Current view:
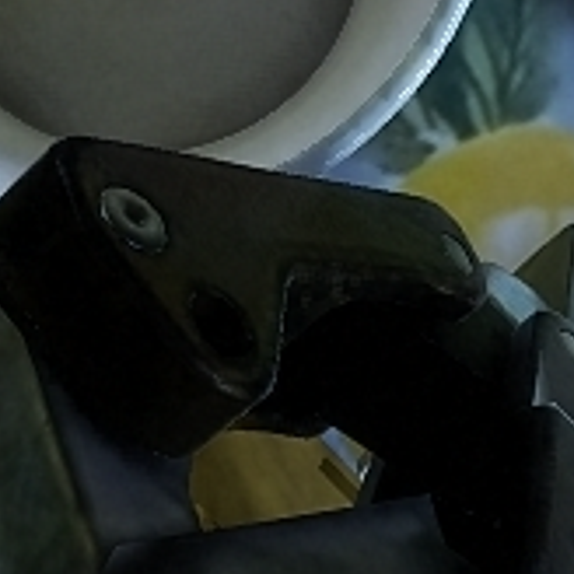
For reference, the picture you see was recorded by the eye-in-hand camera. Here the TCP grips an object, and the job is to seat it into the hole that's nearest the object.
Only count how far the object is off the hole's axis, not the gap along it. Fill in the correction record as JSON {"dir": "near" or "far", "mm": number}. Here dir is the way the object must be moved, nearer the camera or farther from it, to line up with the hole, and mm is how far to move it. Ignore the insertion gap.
{"dir": "near", "mm": 1.8}
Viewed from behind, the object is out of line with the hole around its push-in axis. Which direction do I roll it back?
Clockwise
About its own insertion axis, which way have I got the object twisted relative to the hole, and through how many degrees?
Counterclockwise, through 25 degrees.
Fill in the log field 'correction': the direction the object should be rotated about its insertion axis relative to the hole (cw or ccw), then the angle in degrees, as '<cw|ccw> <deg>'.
cw 25
